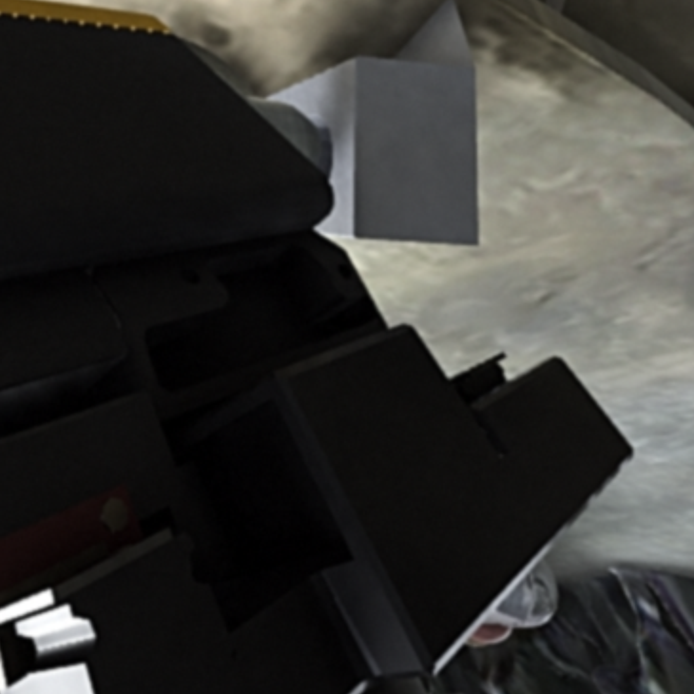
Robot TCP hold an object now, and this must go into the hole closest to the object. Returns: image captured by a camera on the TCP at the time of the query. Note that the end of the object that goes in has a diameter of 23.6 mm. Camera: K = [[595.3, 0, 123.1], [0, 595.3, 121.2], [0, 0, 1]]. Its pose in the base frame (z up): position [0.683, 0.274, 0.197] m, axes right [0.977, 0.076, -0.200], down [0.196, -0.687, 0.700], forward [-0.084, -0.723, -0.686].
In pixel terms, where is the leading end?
[295, 147]
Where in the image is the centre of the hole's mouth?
[310, 160]
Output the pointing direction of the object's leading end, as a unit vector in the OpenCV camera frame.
[0.84, 0.08, 0.53]
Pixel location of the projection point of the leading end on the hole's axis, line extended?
[287, 158]
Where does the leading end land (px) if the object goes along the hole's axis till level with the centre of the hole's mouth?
[318, 149]
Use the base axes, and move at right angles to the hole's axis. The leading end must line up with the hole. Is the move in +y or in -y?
-y
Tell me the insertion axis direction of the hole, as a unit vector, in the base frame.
[0.97, -0.08, -0.23]
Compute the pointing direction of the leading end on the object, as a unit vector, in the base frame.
[0.80, -0.38, -0.47]
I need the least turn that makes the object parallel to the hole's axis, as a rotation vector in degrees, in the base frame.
[3, -16, 18]
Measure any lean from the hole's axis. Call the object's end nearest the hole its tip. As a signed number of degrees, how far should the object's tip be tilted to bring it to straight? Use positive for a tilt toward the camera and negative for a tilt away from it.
+24°
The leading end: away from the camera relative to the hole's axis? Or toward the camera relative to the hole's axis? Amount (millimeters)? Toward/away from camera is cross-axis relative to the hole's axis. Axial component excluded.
Toward, 4.8 mm
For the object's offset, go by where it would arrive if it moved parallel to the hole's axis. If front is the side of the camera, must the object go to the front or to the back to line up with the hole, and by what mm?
To the back, 4.8 mm.
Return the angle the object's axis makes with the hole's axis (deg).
24°
